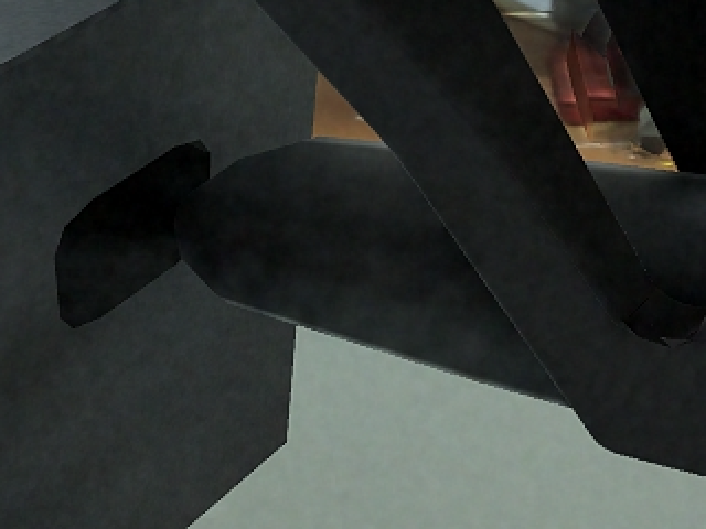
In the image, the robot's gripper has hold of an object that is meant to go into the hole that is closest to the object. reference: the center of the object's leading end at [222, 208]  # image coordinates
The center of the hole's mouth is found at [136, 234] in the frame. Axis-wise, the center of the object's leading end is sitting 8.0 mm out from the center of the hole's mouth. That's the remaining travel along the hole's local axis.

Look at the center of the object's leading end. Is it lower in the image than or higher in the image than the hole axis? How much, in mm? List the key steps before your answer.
Leading end at [222, 208], hole at [136, 234]
Gap along the axis ≈ 8.0 mm
Pushed straight in, it lands at [174, 187]
Its miss has a component of 58.5 px toward the top of the picture
Scale that way ≈ 7.58 px/mm
Offset = 58.5 / 7.58 = 7.7 mm
Answer: higher, 7.7 mm
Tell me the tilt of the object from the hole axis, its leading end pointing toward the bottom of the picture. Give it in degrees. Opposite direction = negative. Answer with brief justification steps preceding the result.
Leading end at [222, 208]
50 mm back along its center line: [644, 292]
If it were straight, that would be at [627, 389]
The difference has a component of 91.7 px toward the top of the picture
At about 10.67 px/mm, that's 91.7 / 10.67 = 8.6 mm
Its back end leans asin(8.6 / 50) = 10° that way, so its leading end points toward the bottom of the picture
Answer: 10
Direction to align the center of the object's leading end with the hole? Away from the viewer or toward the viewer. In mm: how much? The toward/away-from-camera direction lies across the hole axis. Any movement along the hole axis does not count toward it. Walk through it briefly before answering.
Leading end at [222, 208], hole at [136, 234]
Gap along the axis ≈ 8.0 mm
Pushed straight in, it lands at [174, 187]
Its miss has a component of 12.3 px away from the viewer
Scale that way ≈ 4.16 px/mm
Offset = 12.3 / 4.16 = 3.0 mm
Answer: toward, 3.0 mm
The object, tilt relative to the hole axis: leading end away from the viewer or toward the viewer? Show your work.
If it were straight, the object would be seen about 60° from end-on
It's seen about 51° from end-on
Its back end leans 60 - 51 = 9° toward the viewer, so its leading end points away from the viewer
Answer: away
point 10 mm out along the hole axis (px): [196, 263]
